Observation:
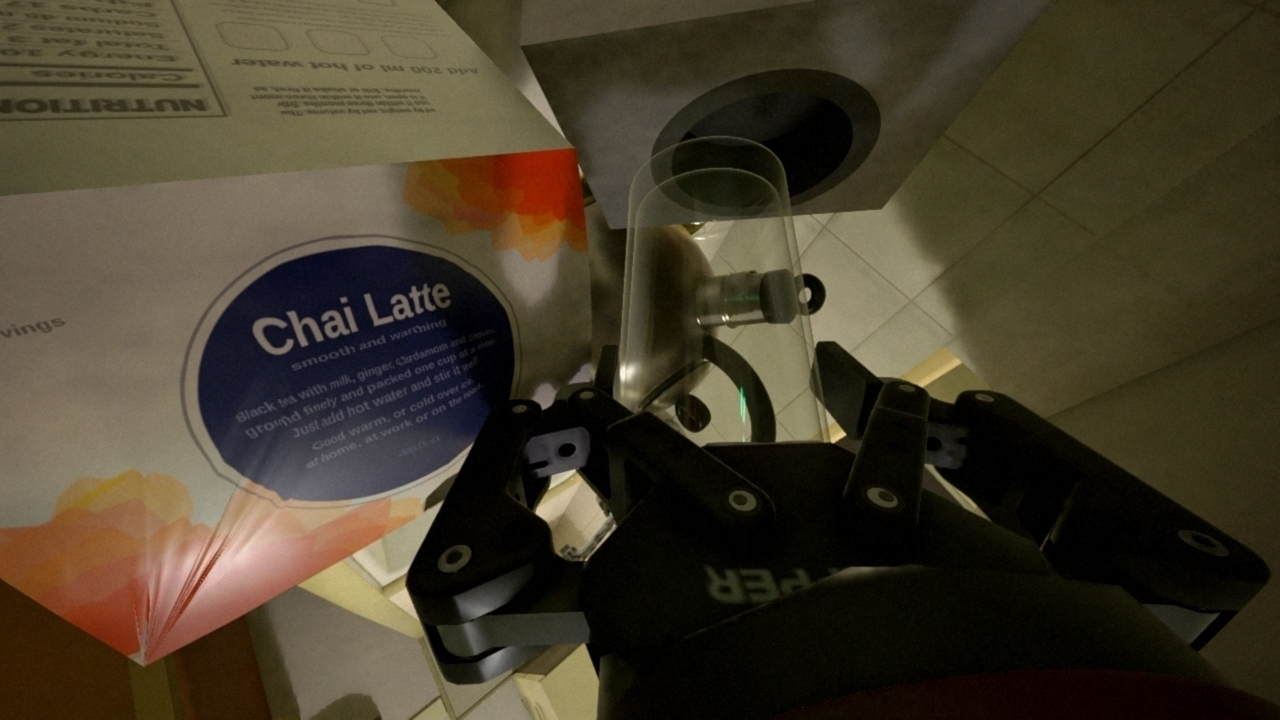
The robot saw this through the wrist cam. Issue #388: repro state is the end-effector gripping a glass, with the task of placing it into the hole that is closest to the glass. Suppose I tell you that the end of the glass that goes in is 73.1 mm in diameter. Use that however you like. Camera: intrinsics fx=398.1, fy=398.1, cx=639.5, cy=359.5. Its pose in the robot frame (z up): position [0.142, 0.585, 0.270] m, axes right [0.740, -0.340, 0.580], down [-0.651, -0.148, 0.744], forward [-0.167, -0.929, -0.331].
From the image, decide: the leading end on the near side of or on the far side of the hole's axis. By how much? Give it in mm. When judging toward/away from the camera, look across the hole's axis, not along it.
2.4 mm to the far side
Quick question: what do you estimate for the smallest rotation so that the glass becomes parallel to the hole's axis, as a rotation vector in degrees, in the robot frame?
[0, -2, 0]
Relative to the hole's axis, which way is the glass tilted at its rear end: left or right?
Right
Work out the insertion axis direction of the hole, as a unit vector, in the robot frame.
[0.62, 0.00, -0.78]
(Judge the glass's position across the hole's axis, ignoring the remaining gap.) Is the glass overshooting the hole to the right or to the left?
left
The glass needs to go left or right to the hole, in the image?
Right
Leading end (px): (704, 185)
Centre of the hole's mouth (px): (756, 162)
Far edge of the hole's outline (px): (753, 206)
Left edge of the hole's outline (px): (672, 173)
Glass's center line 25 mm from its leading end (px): (707, 236)
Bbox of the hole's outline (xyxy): [671, 92, 852, 207]
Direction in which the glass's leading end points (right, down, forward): [-0.02, -0.98, 0.17]
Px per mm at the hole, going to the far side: 1.4
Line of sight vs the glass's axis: 57°
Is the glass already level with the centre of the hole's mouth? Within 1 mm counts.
No
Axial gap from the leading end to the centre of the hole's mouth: 6.4 mm
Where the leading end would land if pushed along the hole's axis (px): (704, 172)
